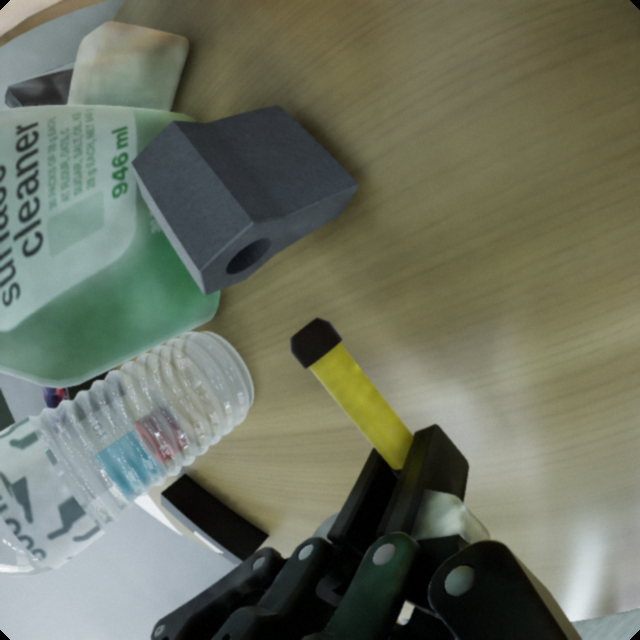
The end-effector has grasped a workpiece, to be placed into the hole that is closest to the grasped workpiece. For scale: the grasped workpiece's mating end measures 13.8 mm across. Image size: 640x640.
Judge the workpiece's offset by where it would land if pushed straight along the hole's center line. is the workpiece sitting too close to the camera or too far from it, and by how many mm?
too far from the camera, 4.0 mm

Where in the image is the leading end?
(303, 328)

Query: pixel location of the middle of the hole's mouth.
(248, 256)

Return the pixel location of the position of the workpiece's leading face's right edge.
(320, 315)

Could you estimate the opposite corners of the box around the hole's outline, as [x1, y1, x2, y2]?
[225, 238, 271, 274]

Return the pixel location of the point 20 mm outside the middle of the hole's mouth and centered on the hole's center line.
(291, 313)

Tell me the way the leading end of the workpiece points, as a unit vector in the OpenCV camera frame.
[-0.62, -0.78, 0.03]

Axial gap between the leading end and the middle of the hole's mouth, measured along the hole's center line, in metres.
0.0250 m

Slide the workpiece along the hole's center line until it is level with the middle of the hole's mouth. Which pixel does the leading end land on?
(251, 260)

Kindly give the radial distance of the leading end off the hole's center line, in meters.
0.0040 m
